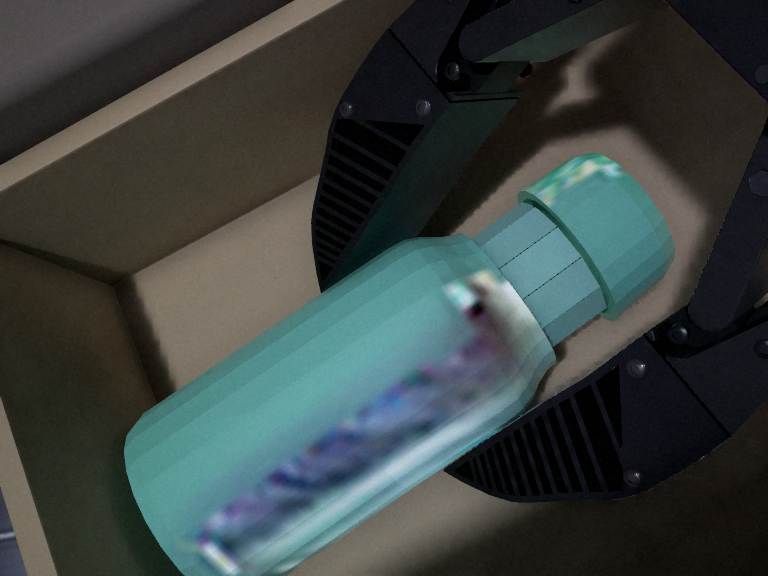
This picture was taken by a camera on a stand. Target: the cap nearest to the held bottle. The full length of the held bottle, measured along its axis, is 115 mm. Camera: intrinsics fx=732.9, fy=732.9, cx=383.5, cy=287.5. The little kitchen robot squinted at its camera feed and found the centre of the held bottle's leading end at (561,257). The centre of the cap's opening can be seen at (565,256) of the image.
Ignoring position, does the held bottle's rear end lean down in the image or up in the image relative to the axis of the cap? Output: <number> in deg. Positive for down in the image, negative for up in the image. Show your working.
Leading end at (561,257)
50 mm back along its center line: (401,373)
If it were straight, that would be at (399,371)
The difference has a component of 2.2 px down in the image
At about 3.98 px/mm, that's 2.2 / 3.98 = 0.6 mm
Its rear end leans asin(0.6 / 50) = 1° that way, so its leading end points up in the image
Answer: +1

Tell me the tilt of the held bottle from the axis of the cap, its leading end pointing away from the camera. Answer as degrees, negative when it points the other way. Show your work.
If it were straight, the held bottle would be seen about 78° from end-on
It's seen about 78° from end-on
Its rear end leans 78 - 78 = 0°
Answer: 0

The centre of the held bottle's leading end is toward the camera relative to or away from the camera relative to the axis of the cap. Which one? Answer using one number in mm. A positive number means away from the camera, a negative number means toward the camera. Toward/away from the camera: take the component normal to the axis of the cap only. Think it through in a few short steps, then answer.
Leading end at (561,257), cap at (565,256)
Gap along the axis ≈ 1.3 mm
Pushed straight in, it lands at (565,254)
Its miss has a component of 1.3 px toward the camera
Scale that way ≈ 0.88 px/mm
Offset = 1.3 / 0.88 = 1.5 mm
Answer: -1.5
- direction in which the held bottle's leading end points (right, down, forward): [0.81, -0.59, 0.00]
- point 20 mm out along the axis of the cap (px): (501,301)
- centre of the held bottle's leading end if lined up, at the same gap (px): (561,259)
